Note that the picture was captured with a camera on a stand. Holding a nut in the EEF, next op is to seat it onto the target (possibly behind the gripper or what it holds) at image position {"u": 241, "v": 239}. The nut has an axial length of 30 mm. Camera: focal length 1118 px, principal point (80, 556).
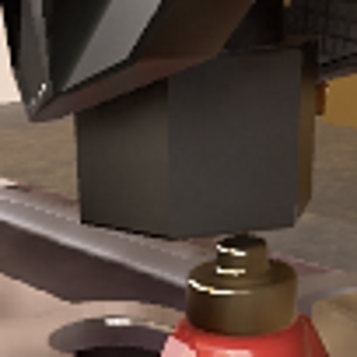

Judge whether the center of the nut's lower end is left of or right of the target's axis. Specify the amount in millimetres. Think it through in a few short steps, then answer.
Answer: Lower end at (197, 213), target at (241, 239)
Gap along the axis ≈ 0.6 mm
Pushed straight on, it lands at (197, 219)
Its miss has a component of 44.3 px left
Scale that way ≈ 10.06 px/mm
Offset = 44.3 / 10.06 = 4.4 mm
Answer: Left, 4.4 mm

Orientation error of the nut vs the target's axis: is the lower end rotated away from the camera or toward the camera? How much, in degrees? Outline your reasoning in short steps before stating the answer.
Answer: Lower end at (197, 213)
10 mm back along its center line: (197, 110)
If it were straight, that would be at (197, 110)
The difference has a component of 0.6 px away from the camera
At about 1.75 px/mm, that's 0.6 / 1.75 = 0.3 mm
Its back end leans asin(0.3 / 10) = 2° that way, so its lower end points toward the camera
Answer: Toward, 2°

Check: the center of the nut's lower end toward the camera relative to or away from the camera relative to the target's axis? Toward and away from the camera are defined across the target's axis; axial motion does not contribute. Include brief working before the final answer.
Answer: Lower end at (197, 213), target at (241, 239)
Gap along the axis ≈ 0.6 mm
Pushed straight on, it lands at (197, 219)
Its miss has a component of 22.0 px away from the camera
Scale that way ≈ 2.62 px/mm
Offset = 22.0 / 2.62 = 8.4 mm
Answer: Away
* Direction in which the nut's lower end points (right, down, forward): [0.05, 0.88, 0.48]
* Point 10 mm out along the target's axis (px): (243, 131)
